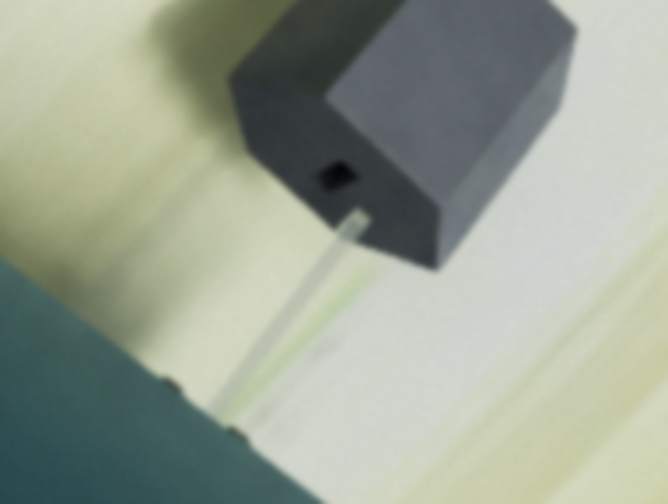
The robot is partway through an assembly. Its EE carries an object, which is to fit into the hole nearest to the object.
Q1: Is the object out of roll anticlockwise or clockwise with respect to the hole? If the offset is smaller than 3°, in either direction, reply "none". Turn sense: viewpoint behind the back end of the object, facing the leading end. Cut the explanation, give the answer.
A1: anticlockwise
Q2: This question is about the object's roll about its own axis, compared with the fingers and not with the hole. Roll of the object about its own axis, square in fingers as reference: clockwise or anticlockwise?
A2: anticlockwise
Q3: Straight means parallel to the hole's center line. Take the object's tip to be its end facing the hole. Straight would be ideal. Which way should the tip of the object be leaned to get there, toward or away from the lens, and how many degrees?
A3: Away from the lens, 8°
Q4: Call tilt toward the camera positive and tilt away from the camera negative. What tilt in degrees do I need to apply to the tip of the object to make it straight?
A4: -8°
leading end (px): [359, 218]
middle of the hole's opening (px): [334, 177]
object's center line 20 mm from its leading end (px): [280, 323]
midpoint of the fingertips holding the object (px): [158, 468]
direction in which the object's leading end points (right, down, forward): [0.61, -0.79, 0.00]
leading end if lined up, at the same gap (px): [324, 189]
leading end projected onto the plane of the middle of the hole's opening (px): [369, 205]
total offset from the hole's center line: 7 mm
